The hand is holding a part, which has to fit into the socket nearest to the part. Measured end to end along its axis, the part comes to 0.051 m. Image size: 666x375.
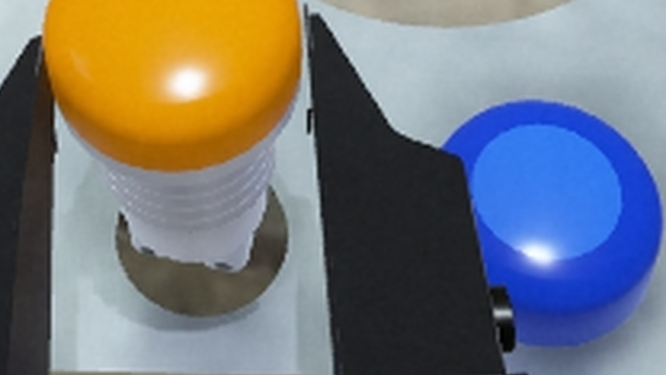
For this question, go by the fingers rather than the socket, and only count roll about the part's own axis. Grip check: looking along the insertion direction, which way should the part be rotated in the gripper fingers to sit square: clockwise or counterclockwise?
Counterclockwise
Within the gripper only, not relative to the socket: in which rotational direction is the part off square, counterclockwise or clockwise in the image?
Clockwise
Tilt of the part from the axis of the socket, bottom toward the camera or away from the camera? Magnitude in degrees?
0.5 degrees away
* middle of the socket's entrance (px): [201, 232]
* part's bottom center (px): [197, 224]
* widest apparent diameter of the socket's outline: 173 px
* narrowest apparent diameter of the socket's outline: 163 px
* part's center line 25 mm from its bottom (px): [184, 126]
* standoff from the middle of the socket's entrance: 3 mm
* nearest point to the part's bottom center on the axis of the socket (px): [200, 223]
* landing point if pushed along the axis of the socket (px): [199, 234]
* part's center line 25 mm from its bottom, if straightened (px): [185, 124]
